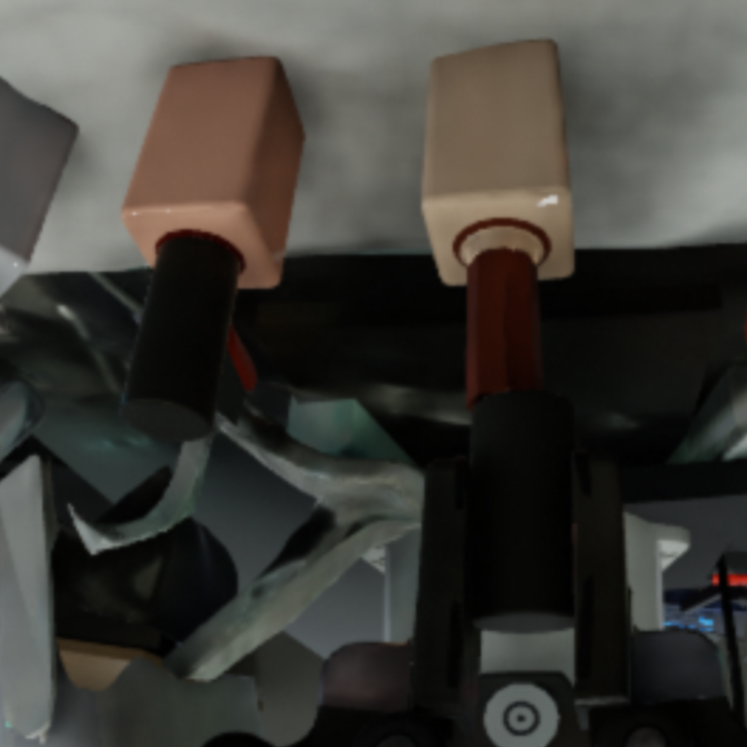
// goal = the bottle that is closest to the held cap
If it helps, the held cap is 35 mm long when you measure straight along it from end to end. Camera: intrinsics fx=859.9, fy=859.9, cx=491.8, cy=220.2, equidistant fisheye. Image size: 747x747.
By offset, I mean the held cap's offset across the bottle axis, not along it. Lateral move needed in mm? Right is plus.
-3 mm
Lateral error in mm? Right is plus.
3 mm
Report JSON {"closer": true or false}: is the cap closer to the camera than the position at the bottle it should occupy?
{"closer": true}
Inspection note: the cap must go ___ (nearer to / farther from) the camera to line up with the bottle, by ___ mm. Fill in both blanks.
Farther from, 3 mm
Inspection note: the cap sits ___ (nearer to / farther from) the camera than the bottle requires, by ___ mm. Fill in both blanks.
Nearer to, 3 mm
